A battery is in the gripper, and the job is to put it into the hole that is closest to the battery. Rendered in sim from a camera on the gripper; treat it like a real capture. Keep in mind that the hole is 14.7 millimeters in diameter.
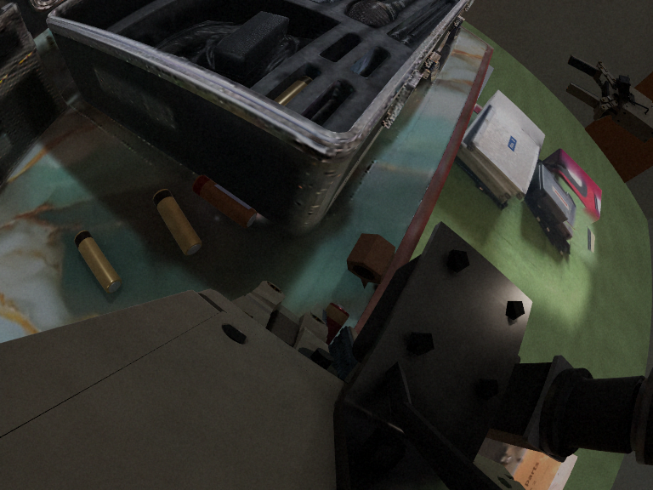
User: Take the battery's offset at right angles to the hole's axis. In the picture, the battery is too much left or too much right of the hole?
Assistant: Too much left
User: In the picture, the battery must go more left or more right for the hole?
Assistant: More right
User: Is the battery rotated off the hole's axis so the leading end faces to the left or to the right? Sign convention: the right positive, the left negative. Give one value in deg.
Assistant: 6
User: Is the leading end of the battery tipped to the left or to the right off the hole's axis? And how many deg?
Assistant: 6° right
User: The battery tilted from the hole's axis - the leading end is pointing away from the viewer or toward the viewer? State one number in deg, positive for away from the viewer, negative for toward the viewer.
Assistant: -9
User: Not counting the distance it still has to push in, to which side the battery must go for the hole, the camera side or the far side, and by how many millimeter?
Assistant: To the camera side, 4 mm.
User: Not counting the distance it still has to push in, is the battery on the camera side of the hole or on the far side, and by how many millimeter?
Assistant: On the far side, 4 mm.
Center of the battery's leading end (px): (341, 306)
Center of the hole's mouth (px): (363, 272)
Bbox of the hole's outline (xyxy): [352, 265, 374, 279]
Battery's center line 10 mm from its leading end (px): (331, 320)
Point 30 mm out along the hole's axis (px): (339, 315)
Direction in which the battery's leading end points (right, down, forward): [0.58, -0.79, 0.22]
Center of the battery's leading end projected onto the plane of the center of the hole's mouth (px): (360, 273)
